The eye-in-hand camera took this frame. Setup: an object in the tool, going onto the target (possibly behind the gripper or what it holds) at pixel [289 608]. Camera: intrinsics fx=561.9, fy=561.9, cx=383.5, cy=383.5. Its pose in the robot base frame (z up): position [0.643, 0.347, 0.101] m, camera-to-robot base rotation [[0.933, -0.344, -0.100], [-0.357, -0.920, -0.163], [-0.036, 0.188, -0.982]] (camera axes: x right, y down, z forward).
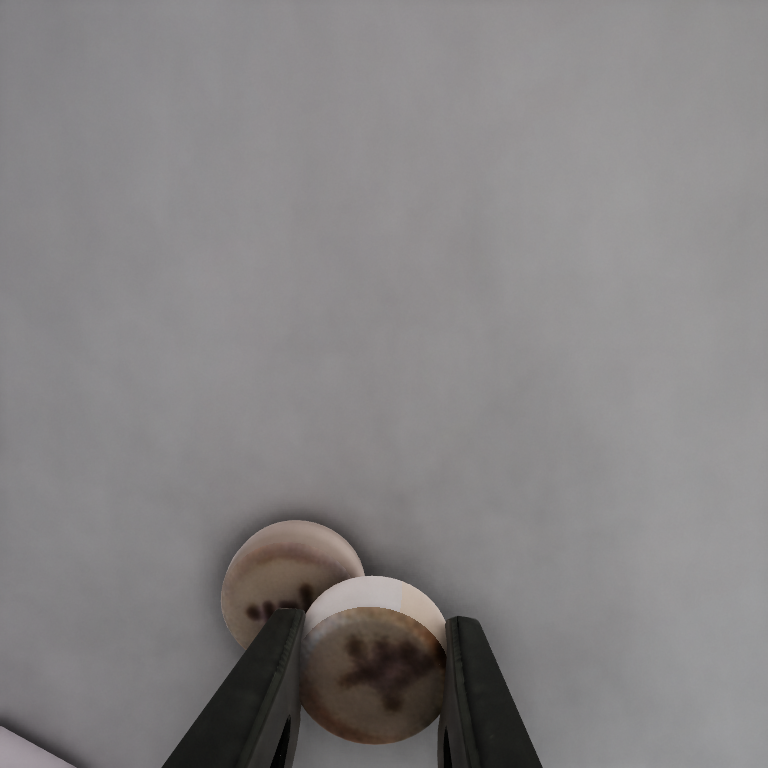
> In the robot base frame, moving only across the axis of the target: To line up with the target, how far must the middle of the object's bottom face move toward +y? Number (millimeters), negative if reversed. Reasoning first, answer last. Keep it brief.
Move to the right ≈ -15.9 mm, along [0.84, -0.54, 0.00]
Move away from the viewer ≈ -0.5 mm, along [-0.54, -0.84, 0.00]
y: -15.9 × -0.54 + -0.5 × -0.84 = 9.0 mm
Answer: 9.0
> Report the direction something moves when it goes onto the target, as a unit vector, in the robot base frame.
[0.00, 0.00, -1.00]
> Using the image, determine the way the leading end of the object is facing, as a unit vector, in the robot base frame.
[0.01, 0.01, -1.00]
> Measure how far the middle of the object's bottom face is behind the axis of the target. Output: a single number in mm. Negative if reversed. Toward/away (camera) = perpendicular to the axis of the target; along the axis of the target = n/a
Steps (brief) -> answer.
Leading end at (375, 639), target at (289, 608)
Gap along the axis ≈ 2.9 mm
Pushed straight on, it lands at (375, 629)
Its miss has a component of 2.6 px away from the viewer
Scale that way ≈ 5.0 px/mm
Offset = 2.6 / 5.0 = 0.5 mm
Answer: 0.5
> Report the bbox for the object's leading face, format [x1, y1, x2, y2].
[301, 571, 449, 703]
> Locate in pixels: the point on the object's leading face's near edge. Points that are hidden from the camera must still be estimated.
(390, 573)
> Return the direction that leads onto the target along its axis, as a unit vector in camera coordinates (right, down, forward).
[0.04, -0.19, 0.98]
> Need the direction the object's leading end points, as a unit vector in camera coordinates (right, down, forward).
[0.04, -0.20, 0.98]
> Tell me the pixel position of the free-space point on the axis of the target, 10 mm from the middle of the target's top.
(277, 644)
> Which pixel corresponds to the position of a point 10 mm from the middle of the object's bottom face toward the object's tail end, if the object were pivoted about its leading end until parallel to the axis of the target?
(371, 679)
